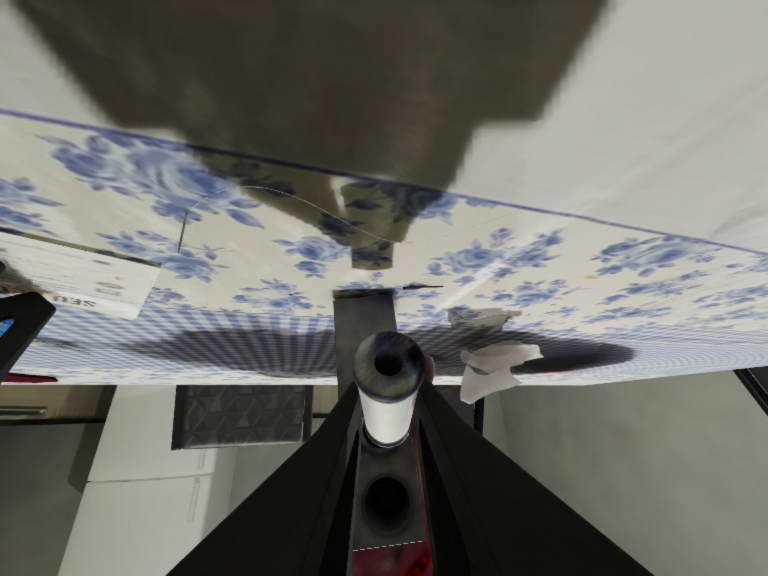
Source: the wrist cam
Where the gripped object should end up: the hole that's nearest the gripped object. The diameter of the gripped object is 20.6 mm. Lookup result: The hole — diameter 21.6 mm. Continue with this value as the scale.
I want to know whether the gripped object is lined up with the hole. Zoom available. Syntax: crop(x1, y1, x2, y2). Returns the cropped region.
crop(290, 350, 480, 540)
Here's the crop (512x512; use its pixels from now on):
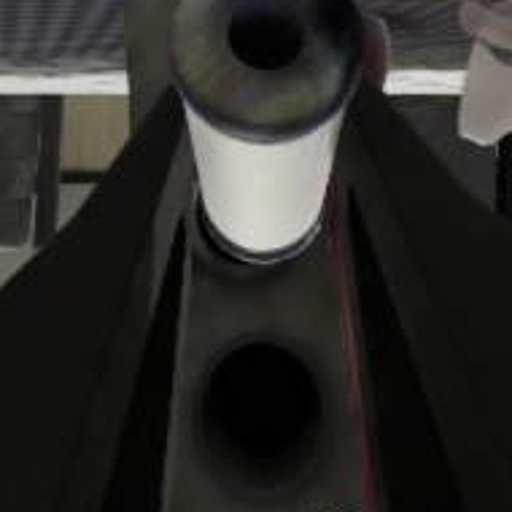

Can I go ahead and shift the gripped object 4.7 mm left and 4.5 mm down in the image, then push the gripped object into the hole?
Not yet. Swing the gripped object's tail end 16° down in the image, pivoting on its leading end. Then make that move, and guide it straight in.

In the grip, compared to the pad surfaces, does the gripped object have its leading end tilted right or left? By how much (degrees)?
0°

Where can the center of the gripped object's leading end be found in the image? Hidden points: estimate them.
(263, 192)

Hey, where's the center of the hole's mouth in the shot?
(241, 213)

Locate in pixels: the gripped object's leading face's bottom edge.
(263, 263)

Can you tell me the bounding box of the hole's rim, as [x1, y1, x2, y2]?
[186, 153, 296, 276]

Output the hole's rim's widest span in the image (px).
123 px

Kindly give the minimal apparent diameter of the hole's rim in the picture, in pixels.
110 px

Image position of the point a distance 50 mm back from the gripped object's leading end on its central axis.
(265, 68)

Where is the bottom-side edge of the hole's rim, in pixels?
(241, 276)

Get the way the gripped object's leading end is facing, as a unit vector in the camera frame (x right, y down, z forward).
[0.00, 0.63, 0.78]

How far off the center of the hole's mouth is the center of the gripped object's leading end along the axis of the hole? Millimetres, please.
Unclear from nearly end-on: about 27 to 45 mm. A side view would help.

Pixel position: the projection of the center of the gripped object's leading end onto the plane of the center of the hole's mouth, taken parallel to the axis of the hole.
(265, 188)
